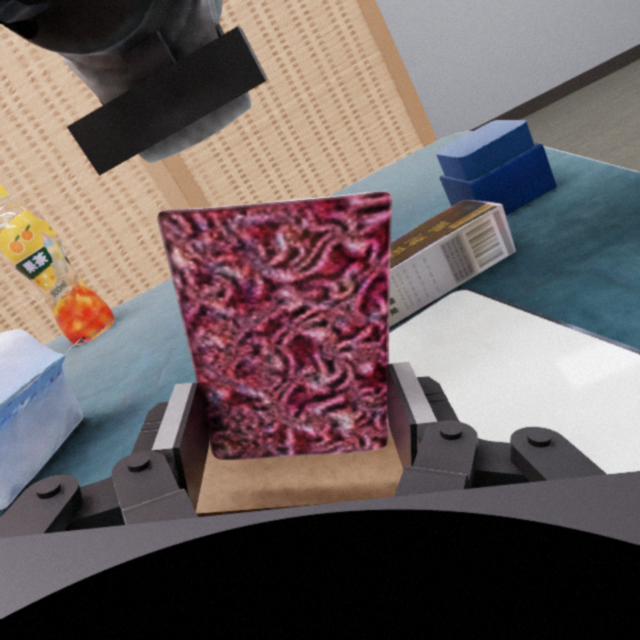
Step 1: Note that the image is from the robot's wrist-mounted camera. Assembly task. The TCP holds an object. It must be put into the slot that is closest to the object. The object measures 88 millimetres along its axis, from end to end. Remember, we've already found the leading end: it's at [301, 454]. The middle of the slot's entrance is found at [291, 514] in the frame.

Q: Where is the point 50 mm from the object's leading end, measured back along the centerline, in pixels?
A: [287, 329]
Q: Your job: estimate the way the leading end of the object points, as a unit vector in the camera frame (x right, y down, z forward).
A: [0.06, 0.82, 0.58]
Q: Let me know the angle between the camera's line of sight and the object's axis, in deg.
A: 42°
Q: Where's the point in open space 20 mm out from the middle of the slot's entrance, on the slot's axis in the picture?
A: [286, 470]
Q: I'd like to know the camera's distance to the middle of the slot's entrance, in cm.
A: 19.5 cm
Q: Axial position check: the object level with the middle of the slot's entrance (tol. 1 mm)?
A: no
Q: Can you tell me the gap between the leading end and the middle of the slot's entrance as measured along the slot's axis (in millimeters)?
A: 10.8 mm
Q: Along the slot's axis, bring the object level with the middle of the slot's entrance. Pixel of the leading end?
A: [303, 477]
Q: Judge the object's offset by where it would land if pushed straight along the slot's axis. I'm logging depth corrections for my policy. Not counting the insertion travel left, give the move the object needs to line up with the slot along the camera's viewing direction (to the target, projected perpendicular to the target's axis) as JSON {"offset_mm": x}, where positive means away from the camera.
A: {"offset_mm": -14.3}
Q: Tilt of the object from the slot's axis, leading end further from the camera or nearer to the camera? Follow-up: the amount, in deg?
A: further, 1°
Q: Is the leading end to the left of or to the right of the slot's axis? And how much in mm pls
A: right, 5.1 mm
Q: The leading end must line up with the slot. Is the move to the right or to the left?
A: left
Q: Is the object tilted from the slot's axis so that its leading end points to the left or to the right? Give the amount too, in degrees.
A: right, 1°
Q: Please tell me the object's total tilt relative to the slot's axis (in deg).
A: 1°
